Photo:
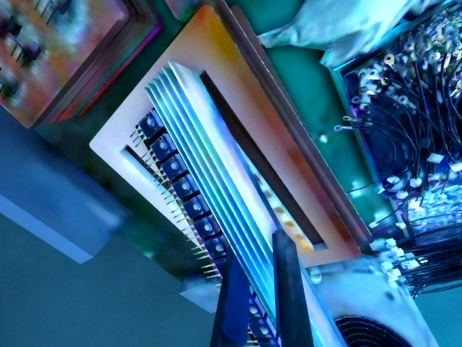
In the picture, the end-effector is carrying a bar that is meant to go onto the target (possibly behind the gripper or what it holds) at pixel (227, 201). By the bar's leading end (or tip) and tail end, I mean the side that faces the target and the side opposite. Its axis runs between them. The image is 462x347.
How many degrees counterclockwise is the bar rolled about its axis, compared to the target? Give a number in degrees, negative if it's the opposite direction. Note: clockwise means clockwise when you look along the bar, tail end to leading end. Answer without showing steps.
0

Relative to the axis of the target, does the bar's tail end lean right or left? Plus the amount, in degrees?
left, 16 deg

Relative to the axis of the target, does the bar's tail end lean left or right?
left

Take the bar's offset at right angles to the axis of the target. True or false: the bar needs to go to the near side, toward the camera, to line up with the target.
False

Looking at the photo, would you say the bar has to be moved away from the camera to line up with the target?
Yes

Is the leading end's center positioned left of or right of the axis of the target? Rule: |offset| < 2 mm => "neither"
right

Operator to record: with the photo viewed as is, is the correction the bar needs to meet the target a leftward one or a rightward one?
Leftward

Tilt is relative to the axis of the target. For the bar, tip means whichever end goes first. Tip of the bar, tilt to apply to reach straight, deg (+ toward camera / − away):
15°

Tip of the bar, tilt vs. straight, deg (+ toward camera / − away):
-15°
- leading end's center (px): (238, 232)
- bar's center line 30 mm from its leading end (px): (223, 252)
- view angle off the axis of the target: 44 deg
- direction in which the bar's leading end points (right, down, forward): [0.41, -0.22, 0.89]
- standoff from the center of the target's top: 53 mm
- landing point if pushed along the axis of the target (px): (246, 195)
